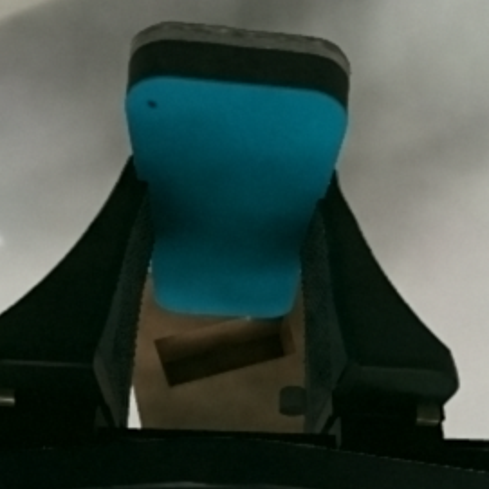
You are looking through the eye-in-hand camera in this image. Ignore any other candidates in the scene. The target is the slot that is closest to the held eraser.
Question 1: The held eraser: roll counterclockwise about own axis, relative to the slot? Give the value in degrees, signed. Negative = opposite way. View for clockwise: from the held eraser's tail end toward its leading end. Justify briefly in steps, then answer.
Across its leading end, its midline runs from [176, 292] to [272, 299]
Matched to the slot, that would run from [177, 306] to [270, 285]
So it's rolled about 18° clockwise
=> -18
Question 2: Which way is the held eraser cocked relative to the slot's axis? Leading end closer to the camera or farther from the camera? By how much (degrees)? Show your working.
If it were straight, the held eraser would be seen about 26° from end-on
It's seen about 28° from end-on
Its tail end leans 28 - 26 = 2° farther from the camera, so its leading end points closer to the camera
=> closer, 2 deg
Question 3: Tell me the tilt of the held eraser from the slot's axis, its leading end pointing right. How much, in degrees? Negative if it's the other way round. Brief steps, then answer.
Leading end at [224, 295]
50 mm back along its center line: [230, 219]
If it were straight, that would be at [225, 222]
The difference has a component of 4.8 px right
At about 3.33 px/mm, that's 4.8 / 3.33 = 1.4 mm
Its tail end leans asin(1.4 / 50) = 2° that way, so its leading end points left
=> -2
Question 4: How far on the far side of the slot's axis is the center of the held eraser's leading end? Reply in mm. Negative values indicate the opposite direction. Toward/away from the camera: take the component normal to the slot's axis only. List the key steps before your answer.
Leading end at [224, 295], slot at [227, 346]
Gap along the axis ≈ 20.9 mm
Pushed straight in, it lands at [224, 318]
Its miss has a component of 27.9 px farther from the camera
Scale that way ≈ 2.29 px/mm
Offset = 27.9 / 2.29 = 12.2 mm
=> 12.2
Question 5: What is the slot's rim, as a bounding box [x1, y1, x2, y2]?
[153, 307, 295, 384]
